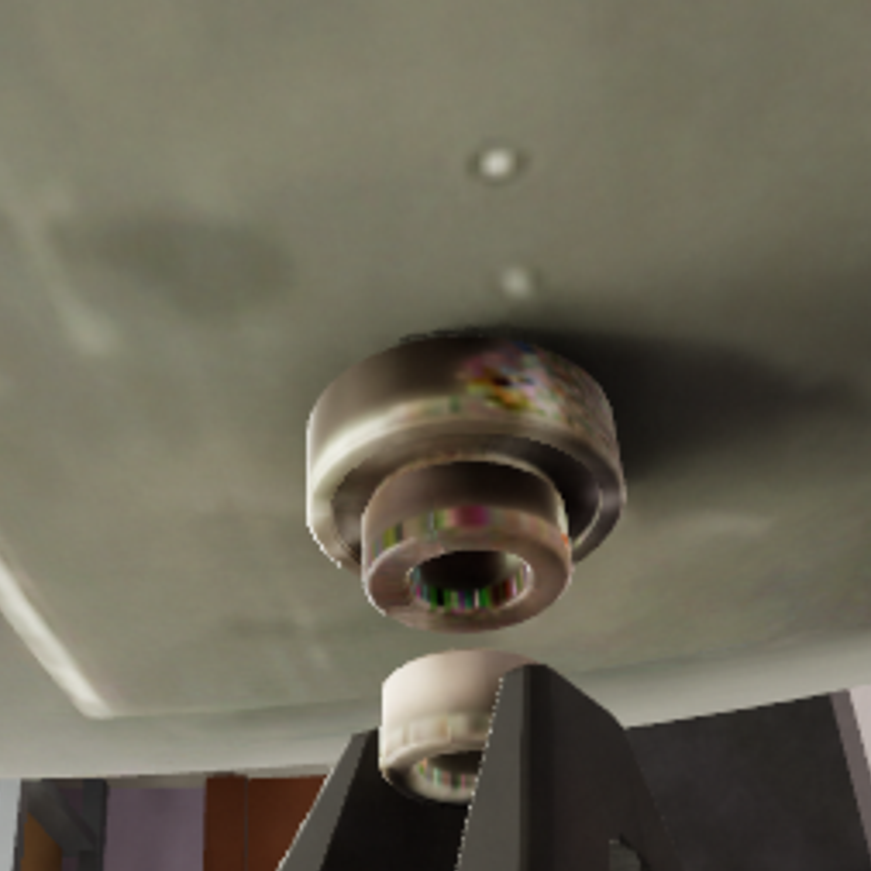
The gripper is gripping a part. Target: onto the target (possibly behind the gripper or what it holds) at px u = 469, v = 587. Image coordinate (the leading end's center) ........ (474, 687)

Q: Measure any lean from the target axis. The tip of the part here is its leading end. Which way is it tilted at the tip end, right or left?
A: right
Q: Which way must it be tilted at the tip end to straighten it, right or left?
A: left
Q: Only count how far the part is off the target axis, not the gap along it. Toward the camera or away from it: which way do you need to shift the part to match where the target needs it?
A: Toward
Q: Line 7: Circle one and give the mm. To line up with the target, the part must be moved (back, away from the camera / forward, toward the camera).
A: Forward, toward the camera, 2.8 mm
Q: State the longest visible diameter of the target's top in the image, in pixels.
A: 211
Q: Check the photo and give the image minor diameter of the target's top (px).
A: 108
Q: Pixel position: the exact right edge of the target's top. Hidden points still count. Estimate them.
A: (575, 578)
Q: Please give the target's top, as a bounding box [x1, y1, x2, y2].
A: [363, 529, 574, 638]
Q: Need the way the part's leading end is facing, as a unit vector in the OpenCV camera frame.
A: [-0.03, -0.65, 0.76]
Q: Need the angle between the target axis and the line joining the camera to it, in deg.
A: 59
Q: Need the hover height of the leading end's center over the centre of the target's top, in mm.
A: 8.8
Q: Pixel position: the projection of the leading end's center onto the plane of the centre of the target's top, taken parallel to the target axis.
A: (467, 603)
